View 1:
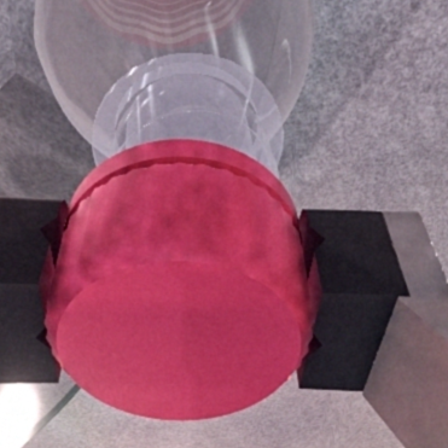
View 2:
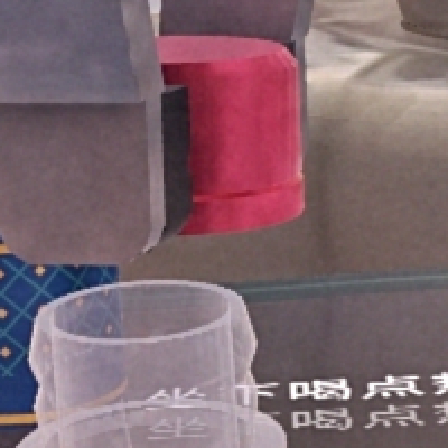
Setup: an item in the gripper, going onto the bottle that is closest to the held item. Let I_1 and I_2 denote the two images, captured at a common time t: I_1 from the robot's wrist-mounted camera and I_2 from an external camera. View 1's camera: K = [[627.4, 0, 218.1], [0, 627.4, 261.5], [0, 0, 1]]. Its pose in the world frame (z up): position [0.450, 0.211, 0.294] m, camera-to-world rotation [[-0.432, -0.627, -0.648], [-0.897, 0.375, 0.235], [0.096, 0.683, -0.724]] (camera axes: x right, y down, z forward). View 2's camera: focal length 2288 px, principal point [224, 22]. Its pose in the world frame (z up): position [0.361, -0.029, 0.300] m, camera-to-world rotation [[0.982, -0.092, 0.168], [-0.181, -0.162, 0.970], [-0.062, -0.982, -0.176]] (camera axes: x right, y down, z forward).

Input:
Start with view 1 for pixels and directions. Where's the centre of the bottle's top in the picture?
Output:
[195, 209]
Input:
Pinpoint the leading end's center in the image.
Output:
[183, 239]
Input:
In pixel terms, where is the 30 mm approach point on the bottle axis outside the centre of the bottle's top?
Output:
[213, 366]
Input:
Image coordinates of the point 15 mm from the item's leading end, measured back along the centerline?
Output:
[180, 322]
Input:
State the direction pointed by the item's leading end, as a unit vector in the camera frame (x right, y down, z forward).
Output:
[-0.02, -0.67, 0.74]
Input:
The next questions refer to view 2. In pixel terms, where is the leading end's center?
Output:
[173, 209]
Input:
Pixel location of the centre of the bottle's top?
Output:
[140, 310]
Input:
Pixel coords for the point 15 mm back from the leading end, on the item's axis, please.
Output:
[170, 85]
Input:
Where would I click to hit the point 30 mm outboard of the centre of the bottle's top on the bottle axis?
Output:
[122, 64]
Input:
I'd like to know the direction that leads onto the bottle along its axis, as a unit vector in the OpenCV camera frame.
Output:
[0.06, 0.98, 0.18]
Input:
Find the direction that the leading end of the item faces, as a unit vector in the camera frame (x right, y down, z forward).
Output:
[0.02, 0.99, 0.11]
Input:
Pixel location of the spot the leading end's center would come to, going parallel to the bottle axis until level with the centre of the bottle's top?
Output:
[180, 305]
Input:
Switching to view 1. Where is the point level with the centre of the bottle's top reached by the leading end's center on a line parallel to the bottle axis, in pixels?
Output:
[179, 187]
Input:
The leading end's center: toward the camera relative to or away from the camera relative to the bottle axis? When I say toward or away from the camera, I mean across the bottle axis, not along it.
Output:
Toward
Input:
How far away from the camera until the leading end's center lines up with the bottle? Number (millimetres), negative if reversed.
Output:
4.4
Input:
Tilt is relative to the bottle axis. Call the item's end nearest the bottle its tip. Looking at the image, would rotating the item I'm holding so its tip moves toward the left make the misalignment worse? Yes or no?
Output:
No
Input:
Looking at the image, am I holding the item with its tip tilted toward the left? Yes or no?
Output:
No
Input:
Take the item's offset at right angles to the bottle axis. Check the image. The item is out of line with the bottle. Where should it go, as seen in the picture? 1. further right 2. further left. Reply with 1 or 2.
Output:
1
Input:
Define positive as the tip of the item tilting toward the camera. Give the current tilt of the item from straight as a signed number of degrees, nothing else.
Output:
-2
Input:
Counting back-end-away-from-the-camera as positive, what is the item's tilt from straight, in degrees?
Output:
-2 degrees
